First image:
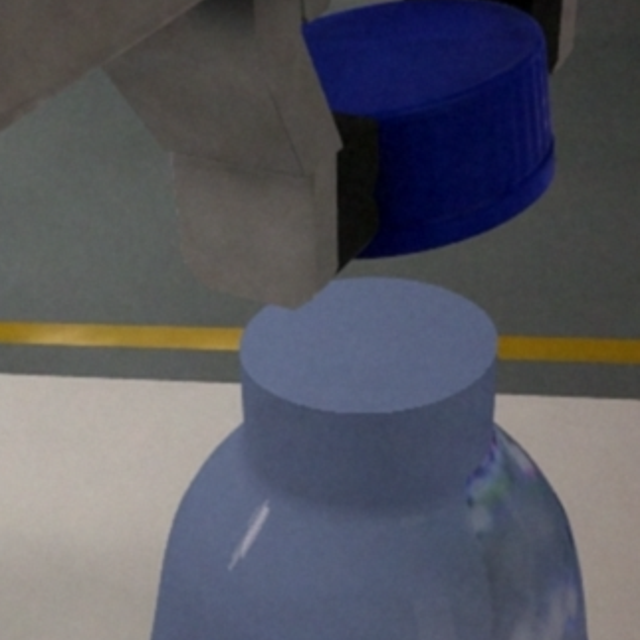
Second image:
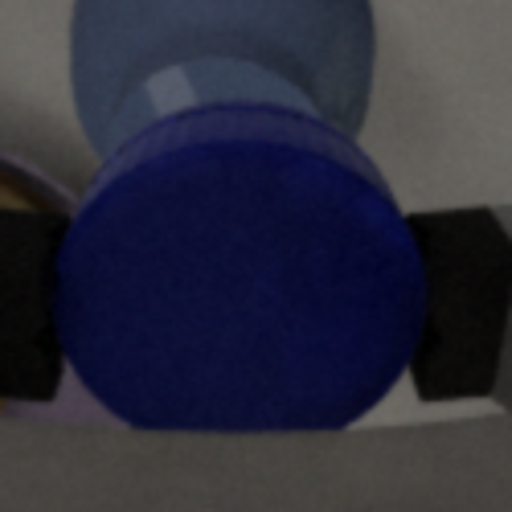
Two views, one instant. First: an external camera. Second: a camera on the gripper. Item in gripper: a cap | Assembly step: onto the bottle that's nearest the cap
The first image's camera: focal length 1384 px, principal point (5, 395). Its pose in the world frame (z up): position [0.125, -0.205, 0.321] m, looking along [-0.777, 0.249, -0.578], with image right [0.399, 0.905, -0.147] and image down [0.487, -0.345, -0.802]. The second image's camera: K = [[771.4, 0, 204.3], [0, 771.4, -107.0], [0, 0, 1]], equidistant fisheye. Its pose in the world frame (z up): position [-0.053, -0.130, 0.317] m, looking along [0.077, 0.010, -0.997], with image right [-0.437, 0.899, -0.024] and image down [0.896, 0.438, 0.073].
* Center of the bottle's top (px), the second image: (220, 163)
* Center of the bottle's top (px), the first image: (365, 339)
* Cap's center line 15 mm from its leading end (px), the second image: (238, 306)
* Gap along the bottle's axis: 24 mm
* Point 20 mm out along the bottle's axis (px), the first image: (366, 214)
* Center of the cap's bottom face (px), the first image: (388, 184)

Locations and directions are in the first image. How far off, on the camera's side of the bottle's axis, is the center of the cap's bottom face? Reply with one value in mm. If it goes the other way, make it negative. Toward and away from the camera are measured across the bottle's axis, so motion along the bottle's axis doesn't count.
-1

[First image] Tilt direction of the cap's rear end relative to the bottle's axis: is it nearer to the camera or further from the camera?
Further

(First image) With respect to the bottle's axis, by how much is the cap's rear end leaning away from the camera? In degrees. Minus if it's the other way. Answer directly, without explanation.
3
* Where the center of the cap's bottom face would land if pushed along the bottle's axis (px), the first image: (385, 335)
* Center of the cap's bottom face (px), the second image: (238, 252)
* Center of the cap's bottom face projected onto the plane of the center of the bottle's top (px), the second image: (235, 174)
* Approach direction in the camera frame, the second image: [0.02, -0.07, 1.00]

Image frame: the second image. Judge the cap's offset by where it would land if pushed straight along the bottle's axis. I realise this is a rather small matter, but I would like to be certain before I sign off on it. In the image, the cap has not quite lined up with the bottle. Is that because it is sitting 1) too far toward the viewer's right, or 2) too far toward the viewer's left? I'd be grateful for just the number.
1

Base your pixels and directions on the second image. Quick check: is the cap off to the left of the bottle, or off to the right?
It's off to the right.
